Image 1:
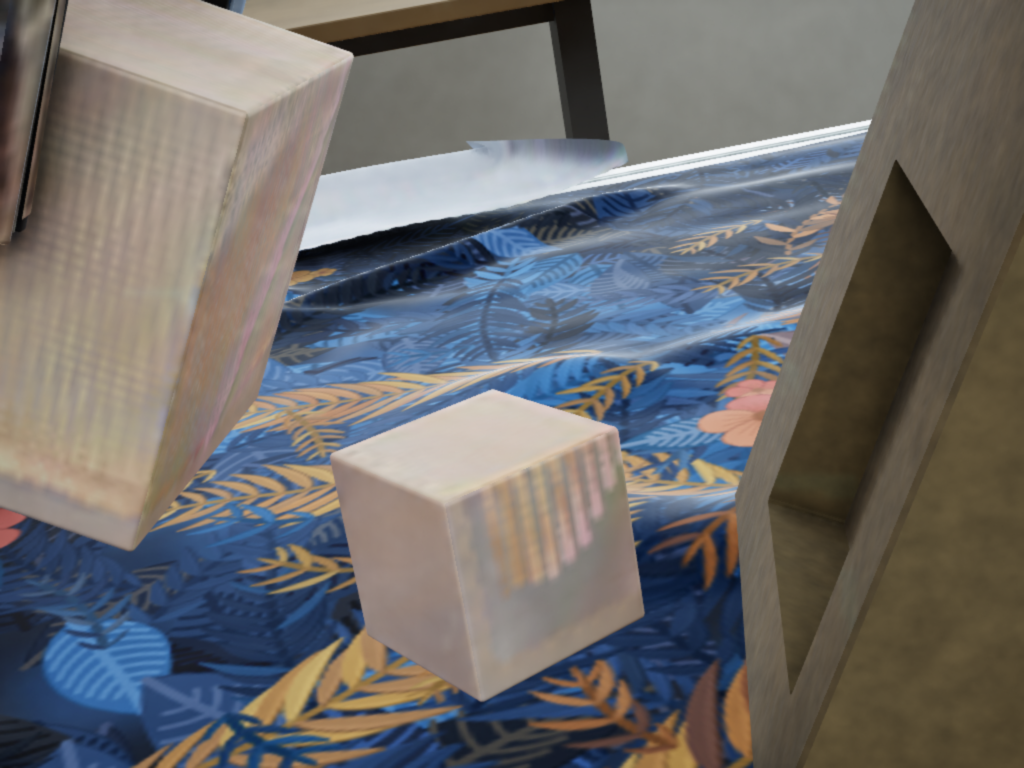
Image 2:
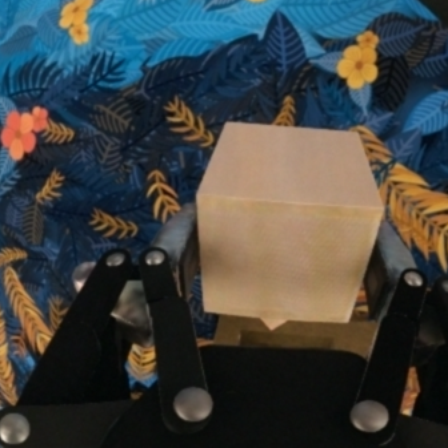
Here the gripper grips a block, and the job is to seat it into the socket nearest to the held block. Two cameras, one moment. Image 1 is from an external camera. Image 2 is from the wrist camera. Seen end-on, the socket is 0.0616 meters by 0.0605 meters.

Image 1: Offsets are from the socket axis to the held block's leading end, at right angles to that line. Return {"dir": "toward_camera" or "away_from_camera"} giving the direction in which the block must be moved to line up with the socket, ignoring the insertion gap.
{"dir": "away_from_camera"}
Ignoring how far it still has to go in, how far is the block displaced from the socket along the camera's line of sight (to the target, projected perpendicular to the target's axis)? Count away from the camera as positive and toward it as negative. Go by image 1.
-8 mm
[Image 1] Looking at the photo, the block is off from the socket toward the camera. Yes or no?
Yes
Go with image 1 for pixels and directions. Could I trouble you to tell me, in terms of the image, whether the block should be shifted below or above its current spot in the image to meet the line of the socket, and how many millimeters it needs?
Above, 7 mm
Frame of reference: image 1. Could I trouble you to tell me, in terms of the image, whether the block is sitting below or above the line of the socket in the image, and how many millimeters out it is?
Below, 7 mm
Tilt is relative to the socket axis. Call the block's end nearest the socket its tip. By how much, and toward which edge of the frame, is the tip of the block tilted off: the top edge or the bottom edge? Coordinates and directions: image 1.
2° toward the bottom edge
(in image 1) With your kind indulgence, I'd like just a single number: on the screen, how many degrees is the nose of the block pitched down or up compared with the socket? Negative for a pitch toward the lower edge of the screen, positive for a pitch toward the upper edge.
-2°
